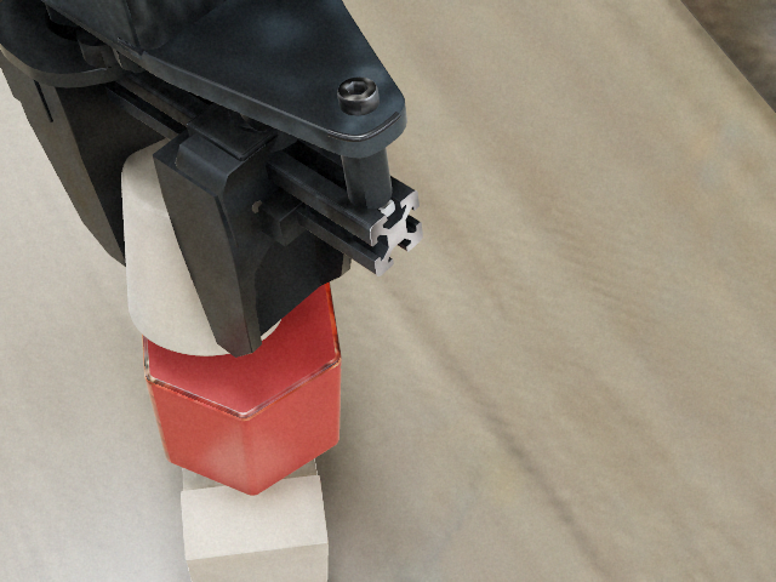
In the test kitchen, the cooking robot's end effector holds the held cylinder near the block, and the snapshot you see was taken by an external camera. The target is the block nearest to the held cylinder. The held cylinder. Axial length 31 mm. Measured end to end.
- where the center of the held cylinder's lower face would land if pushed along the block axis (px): (210, 323)
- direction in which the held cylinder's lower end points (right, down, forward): [-0.08, 0.77, 0.63]
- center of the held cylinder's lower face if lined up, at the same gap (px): (237, 302)

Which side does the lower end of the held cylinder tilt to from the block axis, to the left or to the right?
left

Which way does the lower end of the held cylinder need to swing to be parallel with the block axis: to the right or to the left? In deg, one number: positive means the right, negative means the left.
+6

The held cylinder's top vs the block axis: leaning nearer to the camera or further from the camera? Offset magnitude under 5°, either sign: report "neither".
further

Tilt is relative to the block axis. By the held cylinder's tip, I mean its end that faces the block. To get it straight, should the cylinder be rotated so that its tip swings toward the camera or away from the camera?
Away from the camera
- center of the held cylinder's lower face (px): (207, 306)
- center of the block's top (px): (239, 319)
